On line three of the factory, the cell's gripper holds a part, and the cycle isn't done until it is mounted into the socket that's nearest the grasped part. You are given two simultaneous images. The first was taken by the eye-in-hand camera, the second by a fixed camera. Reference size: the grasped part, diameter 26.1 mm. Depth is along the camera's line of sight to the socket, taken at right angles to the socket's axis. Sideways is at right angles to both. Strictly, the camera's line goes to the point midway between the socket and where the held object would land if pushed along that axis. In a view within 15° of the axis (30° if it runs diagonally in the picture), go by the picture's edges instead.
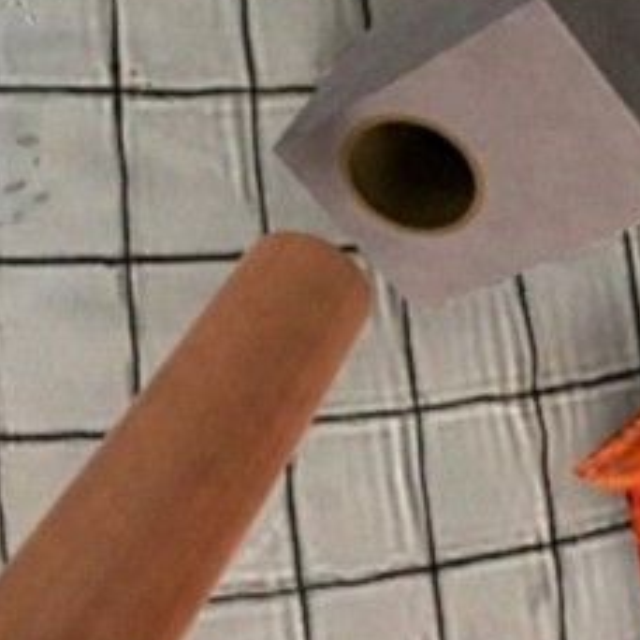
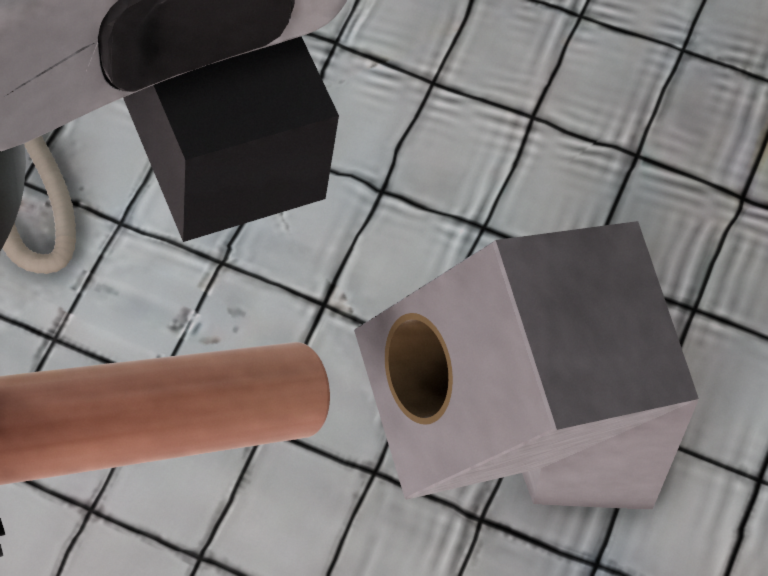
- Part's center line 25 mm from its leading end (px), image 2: (226, 399)
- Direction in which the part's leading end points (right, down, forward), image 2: [0.79, -0.08, 0.60]

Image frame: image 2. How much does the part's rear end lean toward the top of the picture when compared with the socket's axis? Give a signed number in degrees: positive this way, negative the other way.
2

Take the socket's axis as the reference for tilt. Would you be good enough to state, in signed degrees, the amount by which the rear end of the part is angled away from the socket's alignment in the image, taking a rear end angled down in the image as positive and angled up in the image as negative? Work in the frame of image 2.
-2°
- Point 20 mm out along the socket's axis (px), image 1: (376, 238)
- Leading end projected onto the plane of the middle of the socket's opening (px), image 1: (367, 187)
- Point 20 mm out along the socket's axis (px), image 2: (358, 379)
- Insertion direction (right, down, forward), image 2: [0.81, -0.12, 0.58]

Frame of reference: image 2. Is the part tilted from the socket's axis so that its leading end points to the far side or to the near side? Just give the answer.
Far side
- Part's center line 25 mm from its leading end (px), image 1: (252, 370)
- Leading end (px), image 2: (304, 389)

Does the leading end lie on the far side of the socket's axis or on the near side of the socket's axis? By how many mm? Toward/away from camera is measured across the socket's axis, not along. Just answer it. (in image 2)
Far side, 11 mm

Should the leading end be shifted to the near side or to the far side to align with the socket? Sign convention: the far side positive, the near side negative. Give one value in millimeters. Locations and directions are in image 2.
-11
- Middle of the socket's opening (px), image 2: (417, 368)
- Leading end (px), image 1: (309, 282)
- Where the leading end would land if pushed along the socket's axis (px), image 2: (395, 372)
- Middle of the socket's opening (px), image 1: (410, 177)

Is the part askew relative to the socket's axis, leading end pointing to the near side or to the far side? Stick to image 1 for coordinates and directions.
Far side

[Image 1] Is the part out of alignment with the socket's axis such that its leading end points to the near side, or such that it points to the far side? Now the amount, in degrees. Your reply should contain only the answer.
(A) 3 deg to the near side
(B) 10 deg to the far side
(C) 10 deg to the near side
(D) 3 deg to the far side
D
